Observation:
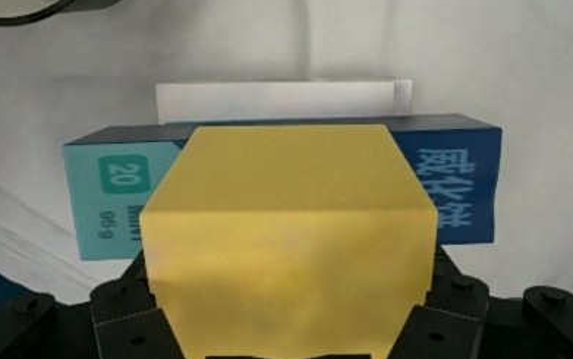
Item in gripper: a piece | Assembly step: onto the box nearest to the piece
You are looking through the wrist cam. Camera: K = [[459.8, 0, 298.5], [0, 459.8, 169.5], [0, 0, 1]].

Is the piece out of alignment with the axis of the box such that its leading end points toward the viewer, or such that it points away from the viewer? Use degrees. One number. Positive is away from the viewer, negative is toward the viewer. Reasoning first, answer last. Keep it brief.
If it were straight, the piece would be seen about 19° from end-on
It's seen about 27° from end-on
Its back end leans 27 - 19 = 8° away from the viewer, so its leading end points toward the viewer
Final answer: -8

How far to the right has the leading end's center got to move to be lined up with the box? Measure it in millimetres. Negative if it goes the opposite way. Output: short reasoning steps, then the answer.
Leading end at [292, 209], box at [286, 196]
Gap along the axis ≈ 17.9 mm
Pushed straight on, it lands at [291, 195]
Its miss has a component of 5.0 px to the right
Scale that way ≈ 2.29 px/mm
Offset = 5.0 / 2.29 = 2.2 mm
Final answer: -2.2

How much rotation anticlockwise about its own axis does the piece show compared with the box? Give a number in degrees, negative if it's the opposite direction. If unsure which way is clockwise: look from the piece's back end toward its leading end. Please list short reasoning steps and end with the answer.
Across its leading end, its midline runs from [204, 210] to [379, 208]
Matched to the box, that would run from [204, 212] to [379, 206]
So it's rolled about 1° clockwise
Final answer: -1

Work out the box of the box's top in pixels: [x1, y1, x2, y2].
[59, 127, 504, 262]

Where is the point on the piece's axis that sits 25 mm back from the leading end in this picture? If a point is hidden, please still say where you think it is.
[291, 241]

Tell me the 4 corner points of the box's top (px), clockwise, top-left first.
[59, 144], [504, 127], [495, 244], [79, 262]

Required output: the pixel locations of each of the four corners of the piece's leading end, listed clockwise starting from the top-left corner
[196, 125], [385, 123], [374, 281], [211, 283]

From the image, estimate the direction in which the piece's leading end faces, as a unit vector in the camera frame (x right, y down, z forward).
[-0.01, -0.37, 0.93]
